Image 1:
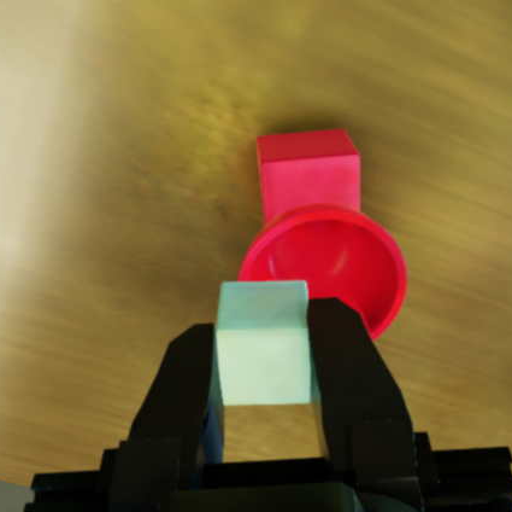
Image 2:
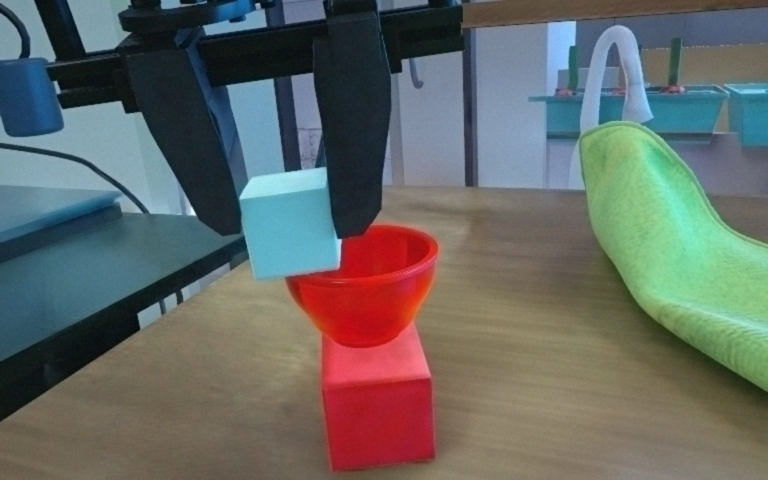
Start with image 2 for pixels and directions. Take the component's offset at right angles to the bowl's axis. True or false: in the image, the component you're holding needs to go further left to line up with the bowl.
False

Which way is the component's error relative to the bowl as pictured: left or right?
Left

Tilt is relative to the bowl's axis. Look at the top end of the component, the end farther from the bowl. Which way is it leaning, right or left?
Left

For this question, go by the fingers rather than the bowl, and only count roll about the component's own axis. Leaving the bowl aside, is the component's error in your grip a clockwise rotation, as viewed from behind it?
Yes

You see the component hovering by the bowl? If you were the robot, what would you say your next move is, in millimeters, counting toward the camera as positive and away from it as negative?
-6 mm
